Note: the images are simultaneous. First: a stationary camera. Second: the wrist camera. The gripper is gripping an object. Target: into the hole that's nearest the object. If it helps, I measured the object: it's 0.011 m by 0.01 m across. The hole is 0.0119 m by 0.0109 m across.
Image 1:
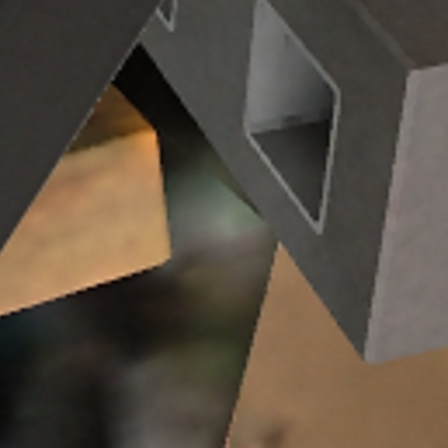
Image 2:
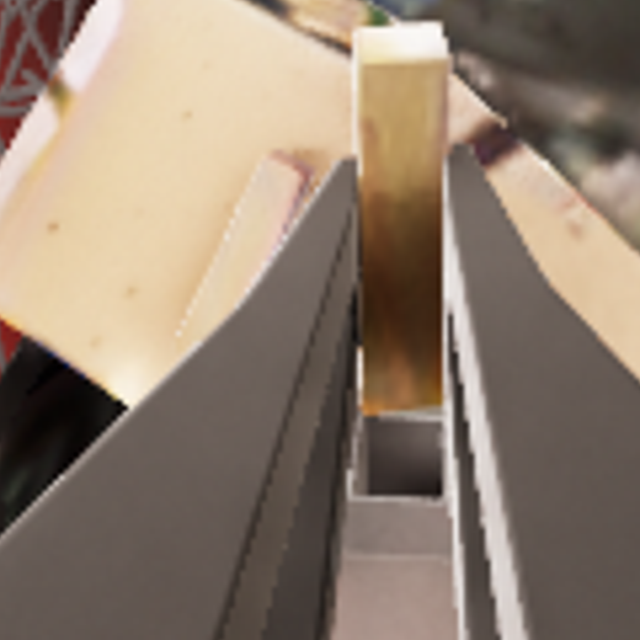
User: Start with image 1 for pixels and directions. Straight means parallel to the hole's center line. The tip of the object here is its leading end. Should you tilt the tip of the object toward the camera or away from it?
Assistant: away
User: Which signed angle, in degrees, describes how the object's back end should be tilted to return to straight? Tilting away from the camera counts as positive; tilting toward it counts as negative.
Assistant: -3°
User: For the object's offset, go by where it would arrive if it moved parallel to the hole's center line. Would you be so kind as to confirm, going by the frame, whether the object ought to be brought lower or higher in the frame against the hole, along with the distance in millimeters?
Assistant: Higher, 1.3 mm
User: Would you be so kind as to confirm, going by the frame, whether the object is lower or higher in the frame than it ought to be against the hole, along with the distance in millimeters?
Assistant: Lower, 1.3 mm
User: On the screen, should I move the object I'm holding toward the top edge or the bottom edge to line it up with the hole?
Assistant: top
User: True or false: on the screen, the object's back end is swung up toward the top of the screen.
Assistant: False
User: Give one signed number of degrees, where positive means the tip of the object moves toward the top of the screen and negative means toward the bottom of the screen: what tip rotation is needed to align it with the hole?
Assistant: -6
